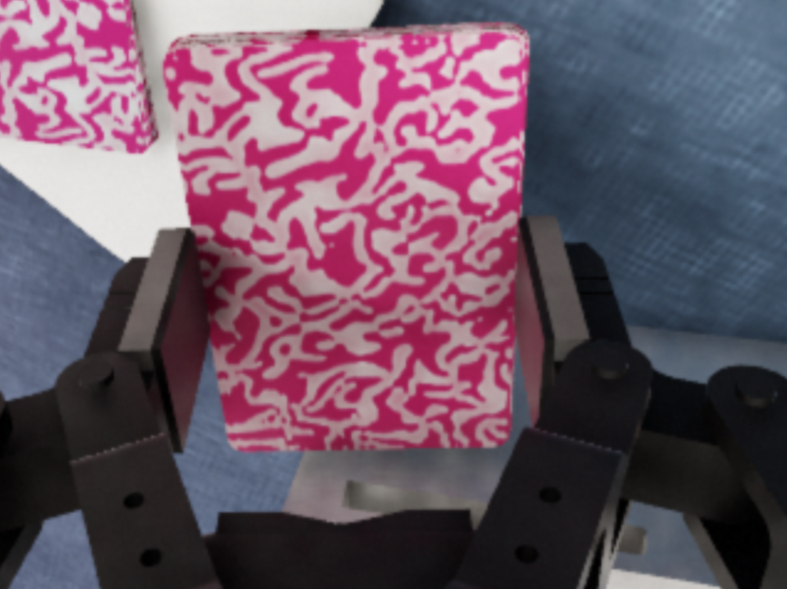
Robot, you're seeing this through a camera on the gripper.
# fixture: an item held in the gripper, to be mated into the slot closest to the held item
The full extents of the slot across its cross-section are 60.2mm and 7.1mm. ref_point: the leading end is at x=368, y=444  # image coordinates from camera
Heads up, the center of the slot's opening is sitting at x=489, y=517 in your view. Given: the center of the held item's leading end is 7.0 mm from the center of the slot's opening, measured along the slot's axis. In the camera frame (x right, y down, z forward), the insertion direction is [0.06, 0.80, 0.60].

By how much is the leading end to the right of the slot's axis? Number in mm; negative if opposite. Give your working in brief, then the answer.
Leading end at x=368, y=444, slot at x=489, y=517
Gap along the axis ≈ 7.0 mm
Pushed straight in, it lands at x=369, y=467
Its miss has a component of 119.3 px to the left
Scale that way ≈ 4.9 px/mm
Offset = 119.3 / 4.9 = 24.3 mm
Answer: -24.3
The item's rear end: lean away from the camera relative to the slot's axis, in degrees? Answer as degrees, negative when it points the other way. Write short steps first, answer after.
If it were straight, the item would be seen about 43° from end-on
It's seen about 47° from end-on
Its rear end leans 47 - 43 = 4° further from the camera, so its leading end points nearer to the camera
Answer: 4
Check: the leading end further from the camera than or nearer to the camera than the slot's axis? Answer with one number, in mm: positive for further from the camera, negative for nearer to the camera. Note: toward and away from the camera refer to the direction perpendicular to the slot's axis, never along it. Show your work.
Leading end at x=368, y=444, slot at x=489, y=517
Gap along the axis ≈ 7.0 mm
Pushed straight in, it lands at x=369, y=467
Its miss has a component of 48.1 px further from the camera
Scale that way ≈ 3.8 px/mm
Offset = 48.1 / 3.8 = 12.7 mm
Answer: 12.7
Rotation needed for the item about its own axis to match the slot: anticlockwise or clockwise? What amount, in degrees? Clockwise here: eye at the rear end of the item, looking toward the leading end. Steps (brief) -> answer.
Across its leading end, its midline runs from x=234, y=446 to x=504, y=442
Matched to the slot, that would run from x=241, y=427 to x=504, y=462
So it's rolled about 12° anticlockwise
Answer: clockwise, 12 deg
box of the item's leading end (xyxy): [233, 434, 506, 454]
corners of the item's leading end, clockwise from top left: x=237, y=438, x=504, y=434, x=506, y=451, x=233, y=454
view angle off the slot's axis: 39 deg
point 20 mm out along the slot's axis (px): x=492, y=447
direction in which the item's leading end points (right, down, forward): [0.07, 0.83, 0.55]
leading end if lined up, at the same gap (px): x=490, y=493
